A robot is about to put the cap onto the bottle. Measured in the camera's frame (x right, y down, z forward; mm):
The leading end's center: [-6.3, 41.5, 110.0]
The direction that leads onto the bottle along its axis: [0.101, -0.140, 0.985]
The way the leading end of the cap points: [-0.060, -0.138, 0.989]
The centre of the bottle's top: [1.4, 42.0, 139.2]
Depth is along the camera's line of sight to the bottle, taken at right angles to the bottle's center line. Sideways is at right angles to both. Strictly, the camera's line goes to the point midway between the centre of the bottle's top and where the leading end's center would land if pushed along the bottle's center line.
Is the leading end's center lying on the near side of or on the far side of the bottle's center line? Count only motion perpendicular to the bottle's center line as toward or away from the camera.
Near side
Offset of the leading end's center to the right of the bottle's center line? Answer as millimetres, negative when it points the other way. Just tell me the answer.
-5.7
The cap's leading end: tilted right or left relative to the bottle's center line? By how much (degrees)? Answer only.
Left, 9°
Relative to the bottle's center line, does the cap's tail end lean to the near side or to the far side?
Near side
